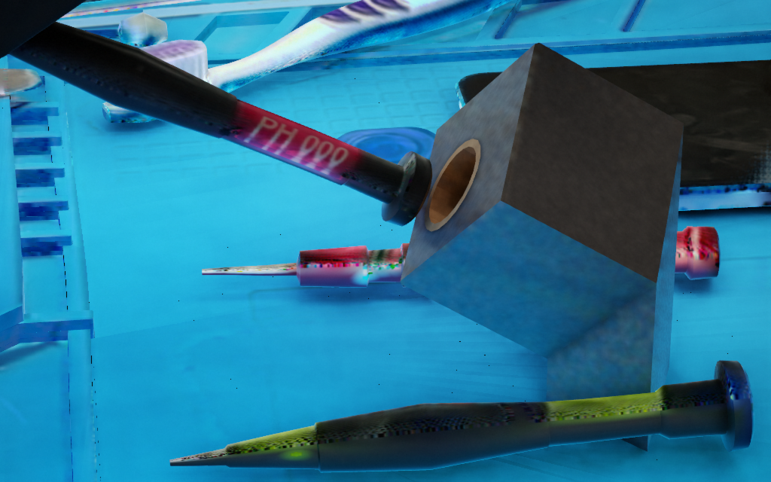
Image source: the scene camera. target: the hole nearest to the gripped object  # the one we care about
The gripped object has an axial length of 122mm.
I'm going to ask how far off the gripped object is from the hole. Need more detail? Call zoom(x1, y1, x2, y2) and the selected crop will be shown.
zoom(140, 0, 550, 410)
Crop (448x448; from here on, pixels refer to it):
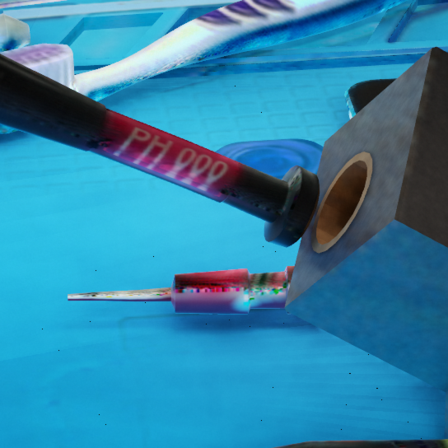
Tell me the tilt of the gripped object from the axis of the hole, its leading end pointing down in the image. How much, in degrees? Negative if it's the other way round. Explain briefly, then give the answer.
Leading end at [303, 212]
50 mm back along its center line: [52, 108]
If it were straight, that would be at [63, 86]
The difference has a component of 25.0 px down in the image
At about 5.72 px/mm, that's 25.0 / 5.72 = 4.4 mm
Its back end leans asin(4.4 / 50) = 5° that way, so its leading end points up in the image
=> -5
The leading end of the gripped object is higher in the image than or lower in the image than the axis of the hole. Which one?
Lower
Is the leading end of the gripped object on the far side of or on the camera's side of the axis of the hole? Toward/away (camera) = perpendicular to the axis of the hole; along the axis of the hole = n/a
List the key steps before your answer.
Leading end at [303, 212], hole at [341, 202]
Gap along the axis ≈ 2.9 mm
Pushed straight in, it lands at [317, 219]
Its miss has a component of 13.1 px away from the camera
Scale that way ≈ 1.81 px/mm
Offset = 13.1 / 1.81 = 7.2 mm
=> Far side
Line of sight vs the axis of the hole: 71°
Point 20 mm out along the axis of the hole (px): [246, 152]
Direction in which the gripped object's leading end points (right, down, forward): [0.88, 0.36, 0.30]
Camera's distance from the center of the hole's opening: 48.5 cm
